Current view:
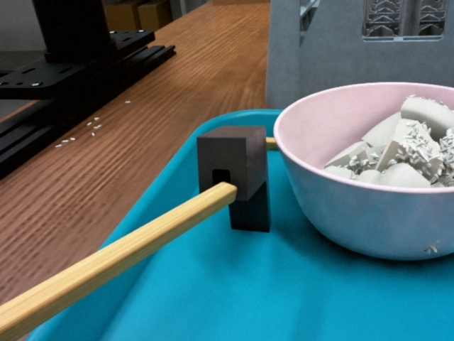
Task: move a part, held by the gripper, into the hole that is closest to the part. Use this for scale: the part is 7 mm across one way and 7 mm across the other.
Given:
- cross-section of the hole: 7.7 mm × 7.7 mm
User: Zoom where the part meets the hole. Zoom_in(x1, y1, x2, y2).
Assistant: zoom_in(170, 130, 270, 230)
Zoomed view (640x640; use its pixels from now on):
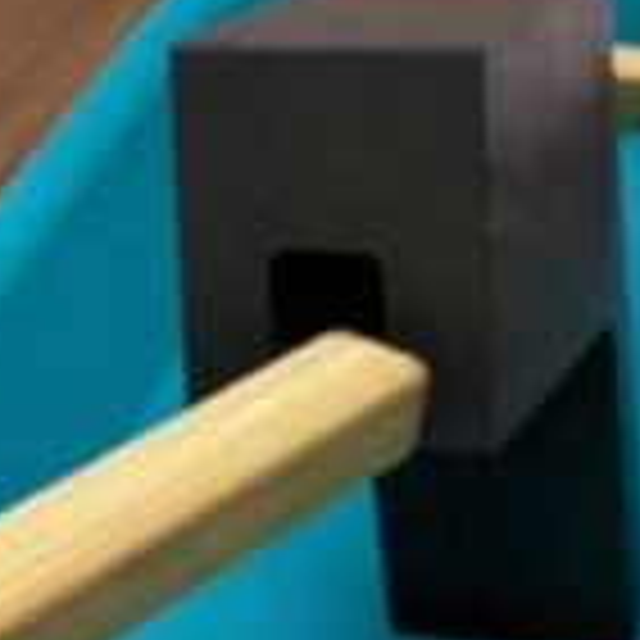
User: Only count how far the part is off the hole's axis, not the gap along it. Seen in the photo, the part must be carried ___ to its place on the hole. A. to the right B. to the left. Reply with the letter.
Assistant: B
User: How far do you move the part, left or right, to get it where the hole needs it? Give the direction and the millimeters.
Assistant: 5.0 mm left
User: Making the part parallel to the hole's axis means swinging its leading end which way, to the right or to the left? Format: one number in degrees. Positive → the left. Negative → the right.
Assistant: +13
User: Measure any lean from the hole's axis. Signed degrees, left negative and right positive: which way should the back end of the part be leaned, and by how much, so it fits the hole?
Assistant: +13°
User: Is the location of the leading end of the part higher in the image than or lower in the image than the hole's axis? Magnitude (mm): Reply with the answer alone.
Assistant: Lower, 3.4 mm
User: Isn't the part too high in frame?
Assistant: No
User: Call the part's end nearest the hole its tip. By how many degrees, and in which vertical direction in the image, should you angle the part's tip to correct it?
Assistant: 4° down
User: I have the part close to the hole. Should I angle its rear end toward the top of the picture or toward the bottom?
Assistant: Top
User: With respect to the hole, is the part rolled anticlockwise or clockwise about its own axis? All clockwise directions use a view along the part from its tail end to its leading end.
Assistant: Clockwise
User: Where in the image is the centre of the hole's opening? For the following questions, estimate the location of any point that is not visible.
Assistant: (326,310)
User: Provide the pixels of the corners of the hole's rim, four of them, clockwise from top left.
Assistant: (267,249), (382,253), (386,371), (272,365)
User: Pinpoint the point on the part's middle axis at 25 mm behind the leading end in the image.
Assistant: (146,528)
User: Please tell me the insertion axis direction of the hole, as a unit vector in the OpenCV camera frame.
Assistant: [0.30, -0.22, 0.93]
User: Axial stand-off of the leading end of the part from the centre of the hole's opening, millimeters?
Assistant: 5.0 mm
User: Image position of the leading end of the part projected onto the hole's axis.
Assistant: (302,329)
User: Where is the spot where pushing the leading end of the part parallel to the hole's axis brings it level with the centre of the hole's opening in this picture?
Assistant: (401,368)
